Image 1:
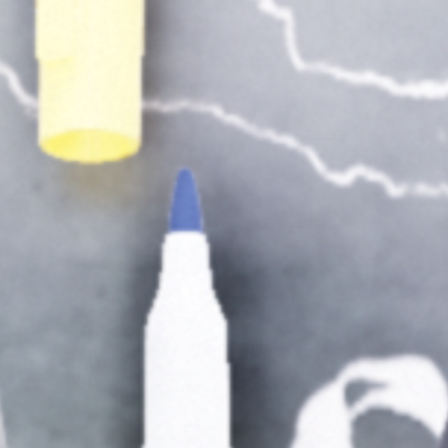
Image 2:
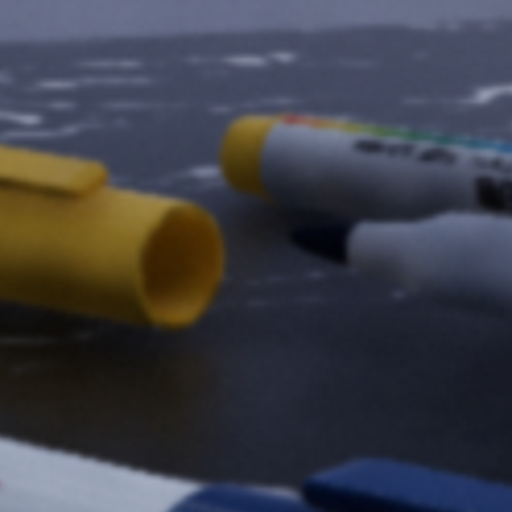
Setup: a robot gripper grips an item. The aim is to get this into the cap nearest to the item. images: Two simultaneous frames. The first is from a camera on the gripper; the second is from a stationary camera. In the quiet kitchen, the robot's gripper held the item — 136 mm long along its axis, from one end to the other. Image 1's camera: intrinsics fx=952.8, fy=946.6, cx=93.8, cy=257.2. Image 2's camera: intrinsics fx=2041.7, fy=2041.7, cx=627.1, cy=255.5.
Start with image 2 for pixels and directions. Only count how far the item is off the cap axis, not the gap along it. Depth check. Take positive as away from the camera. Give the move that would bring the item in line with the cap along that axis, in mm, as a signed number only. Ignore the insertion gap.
-9.5
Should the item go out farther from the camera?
No
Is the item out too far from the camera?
Yes
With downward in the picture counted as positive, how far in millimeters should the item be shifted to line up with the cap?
+4.3 mm
